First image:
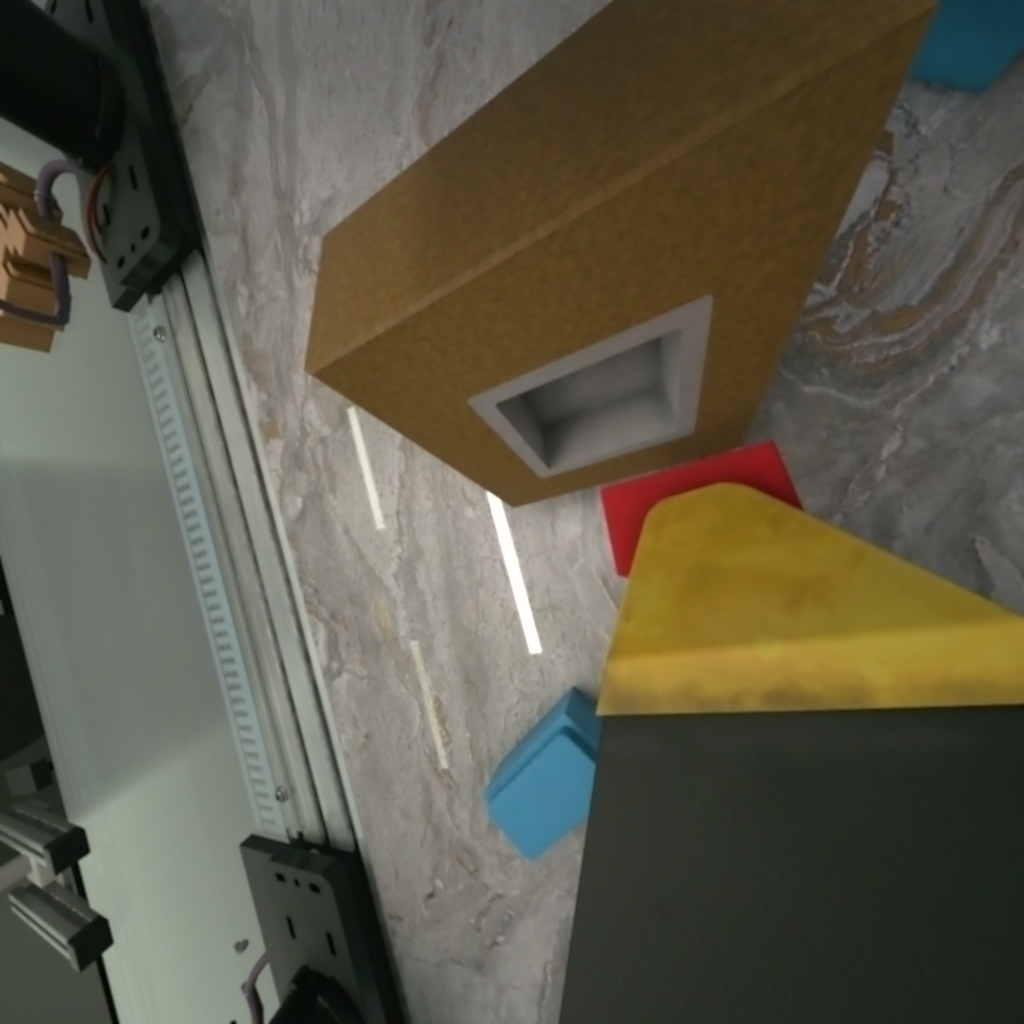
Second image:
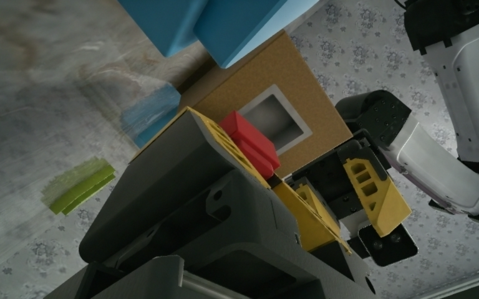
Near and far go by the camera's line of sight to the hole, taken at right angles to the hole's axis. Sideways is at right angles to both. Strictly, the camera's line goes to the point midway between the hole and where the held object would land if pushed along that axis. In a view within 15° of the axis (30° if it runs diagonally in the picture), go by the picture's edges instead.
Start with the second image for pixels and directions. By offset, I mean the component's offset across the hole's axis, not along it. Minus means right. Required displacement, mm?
-19.5 mm
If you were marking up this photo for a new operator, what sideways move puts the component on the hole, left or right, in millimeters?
Right, 19.5 mm
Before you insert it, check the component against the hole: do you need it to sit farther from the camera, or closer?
Farther
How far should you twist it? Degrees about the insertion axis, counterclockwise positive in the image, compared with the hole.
-5
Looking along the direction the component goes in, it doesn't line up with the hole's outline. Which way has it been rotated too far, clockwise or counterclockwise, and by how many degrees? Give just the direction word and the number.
counterclockwise 5
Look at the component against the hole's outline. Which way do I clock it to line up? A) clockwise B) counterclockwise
A
